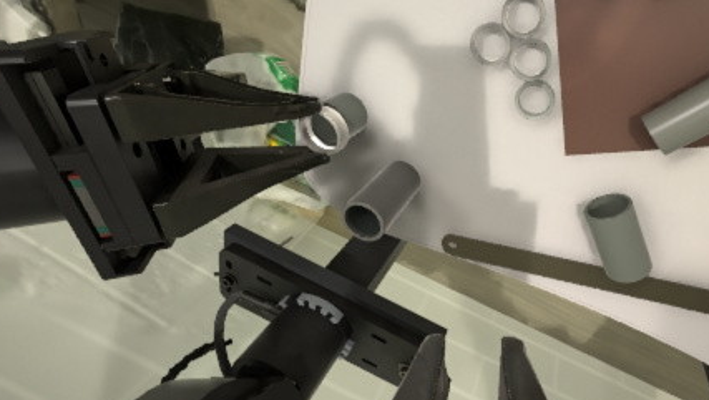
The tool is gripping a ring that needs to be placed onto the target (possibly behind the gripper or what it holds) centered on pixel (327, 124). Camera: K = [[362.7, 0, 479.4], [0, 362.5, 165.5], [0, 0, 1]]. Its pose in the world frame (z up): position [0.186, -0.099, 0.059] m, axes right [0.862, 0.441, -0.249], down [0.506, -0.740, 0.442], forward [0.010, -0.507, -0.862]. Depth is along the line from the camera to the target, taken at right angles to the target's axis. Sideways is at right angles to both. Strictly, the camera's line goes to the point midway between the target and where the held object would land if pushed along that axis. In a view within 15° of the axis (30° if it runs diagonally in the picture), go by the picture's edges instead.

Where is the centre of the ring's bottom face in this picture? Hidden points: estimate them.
(328, 128)
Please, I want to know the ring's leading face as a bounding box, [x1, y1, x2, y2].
[307, 105, 349, 150]
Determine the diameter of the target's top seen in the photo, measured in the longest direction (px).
48 px
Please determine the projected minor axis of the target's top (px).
35 px
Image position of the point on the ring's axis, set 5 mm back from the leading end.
(322, 131)
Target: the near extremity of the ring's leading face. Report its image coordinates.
(344, 119)
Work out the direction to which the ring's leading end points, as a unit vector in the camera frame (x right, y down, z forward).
[0.27, -0.43, 0.86]
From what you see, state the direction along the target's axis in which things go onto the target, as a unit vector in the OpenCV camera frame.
[0.25, -0.44, 0.86]
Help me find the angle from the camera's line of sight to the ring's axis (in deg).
43 degrees
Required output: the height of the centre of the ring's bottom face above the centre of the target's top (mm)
6.2 mm
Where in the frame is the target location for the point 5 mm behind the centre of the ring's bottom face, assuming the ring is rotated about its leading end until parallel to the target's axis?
(322, 131)
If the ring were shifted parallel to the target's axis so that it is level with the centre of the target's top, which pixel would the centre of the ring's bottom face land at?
(335, 124)
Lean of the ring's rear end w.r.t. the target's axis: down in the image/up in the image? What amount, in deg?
Up, 1 degree
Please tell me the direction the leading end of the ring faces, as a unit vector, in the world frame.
[0.02, 0.00, -1.00]
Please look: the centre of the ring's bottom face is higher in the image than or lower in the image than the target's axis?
Lower
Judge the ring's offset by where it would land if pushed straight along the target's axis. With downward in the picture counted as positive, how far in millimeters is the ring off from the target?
+2.1 mm
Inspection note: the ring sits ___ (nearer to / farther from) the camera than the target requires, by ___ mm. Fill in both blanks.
Nearer to, 4.4 mm
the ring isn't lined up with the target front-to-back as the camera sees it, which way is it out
forward, toward the camera
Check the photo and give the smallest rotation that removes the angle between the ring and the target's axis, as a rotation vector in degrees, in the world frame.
[0, 1, 0]
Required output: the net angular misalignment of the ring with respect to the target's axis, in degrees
1 degree
